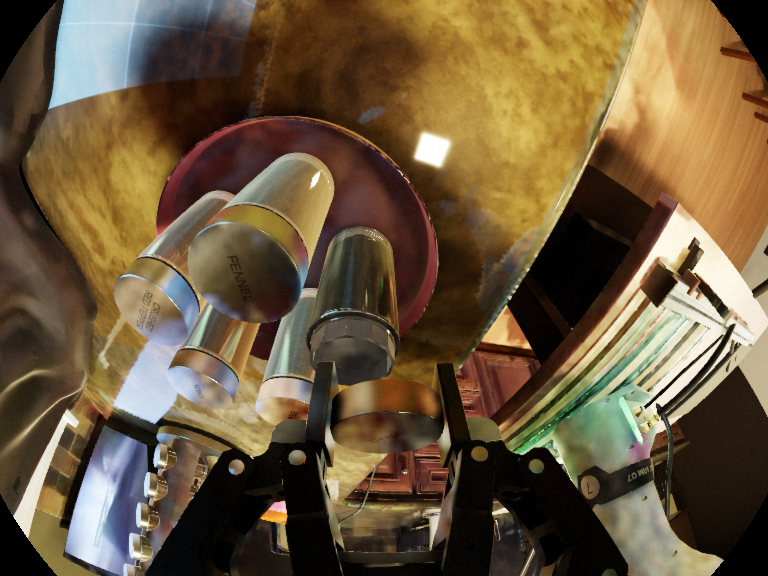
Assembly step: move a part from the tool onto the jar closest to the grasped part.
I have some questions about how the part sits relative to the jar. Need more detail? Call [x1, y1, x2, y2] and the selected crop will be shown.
[280, 260, 550, 530]
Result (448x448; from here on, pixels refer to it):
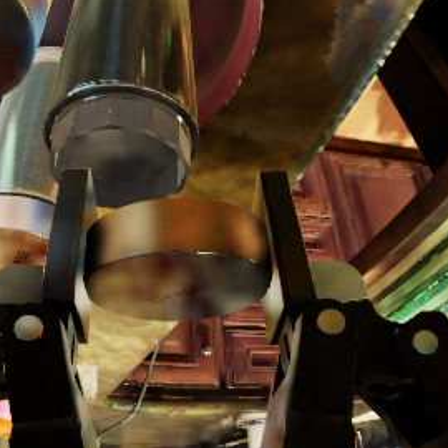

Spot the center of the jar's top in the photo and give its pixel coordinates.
(118, 172)

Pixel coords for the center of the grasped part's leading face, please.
(176, 244)

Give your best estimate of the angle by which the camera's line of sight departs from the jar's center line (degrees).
53 deg

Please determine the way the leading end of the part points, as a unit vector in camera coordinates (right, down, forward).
[-0.03, -0.65, 0.76]

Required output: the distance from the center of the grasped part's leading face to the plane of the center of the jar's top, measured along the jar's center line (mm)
20.7 mm

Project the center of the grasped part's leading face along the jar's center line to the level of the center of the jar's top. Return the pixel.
(175, 175)

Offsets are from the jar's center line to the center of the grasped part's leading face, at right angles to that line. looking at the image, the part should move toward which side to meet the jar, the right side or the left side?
the left side

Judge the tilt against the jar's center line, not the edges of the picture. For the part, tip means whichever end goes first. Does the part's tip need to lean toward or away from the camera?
It needs to lean away from the camera.

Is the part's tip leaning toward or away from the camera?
It's leaning toward the camera.

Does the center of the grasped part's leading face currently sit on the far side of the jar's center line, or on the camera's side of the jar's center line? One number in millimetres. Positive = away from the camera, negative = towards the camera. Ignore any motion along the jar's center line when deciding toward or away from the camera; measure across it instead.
0.8
